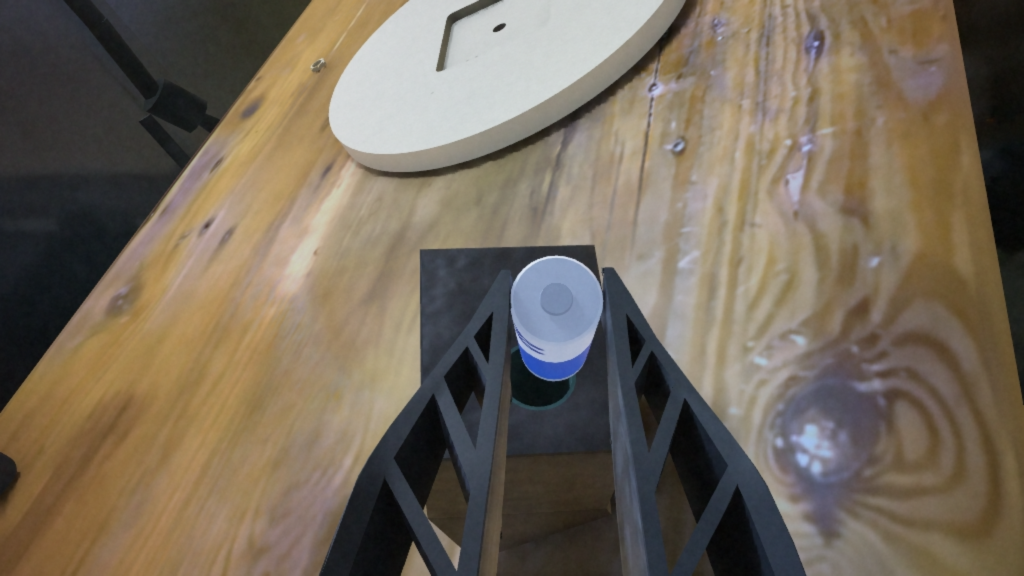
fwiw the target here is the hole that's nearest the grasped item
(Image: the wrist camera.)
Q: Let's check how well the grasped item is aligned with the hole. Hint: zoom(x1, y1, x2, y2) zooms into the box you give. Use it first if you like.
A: zoom(370, 120, 800, 550)
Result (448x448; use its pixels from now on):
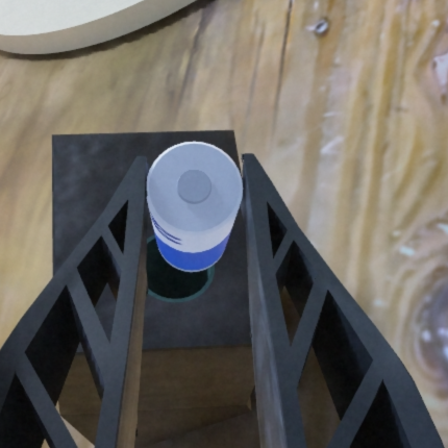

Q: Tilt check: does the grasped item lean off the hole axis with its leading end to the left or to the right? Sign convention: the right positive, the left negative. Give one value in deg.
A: 1

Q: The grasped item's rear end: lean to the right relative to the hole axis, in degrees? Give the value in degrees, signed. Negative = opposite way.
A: -1

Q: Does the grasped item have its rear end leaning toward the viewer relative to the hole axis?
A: yes

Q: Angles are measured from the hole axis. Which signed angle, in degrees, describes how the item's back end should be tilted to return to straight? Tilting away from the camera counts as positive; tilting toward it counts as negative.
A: +23°
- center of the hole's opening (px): (173, 265)
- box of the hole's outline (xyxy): [137, 234, 210, 298]
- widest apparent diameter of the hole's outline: 73 px
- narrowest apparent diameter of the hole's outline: 64 px
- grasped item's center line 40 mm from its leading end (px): (193, 199)
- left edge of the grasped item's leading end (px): (157, 232)
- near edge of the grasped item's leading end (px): (186, 272)
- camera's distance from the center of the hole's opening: 17.7 cm
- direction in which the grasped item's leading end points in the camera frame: [0.05, 0.23, 0.97]
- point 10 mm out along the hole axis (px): (177, 242)
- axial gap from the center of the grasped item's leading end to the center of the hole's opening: 12 mm
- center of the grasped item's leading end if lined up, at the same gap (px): (178, 236)
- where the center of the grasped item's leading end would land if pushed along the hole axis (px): (186, 266)
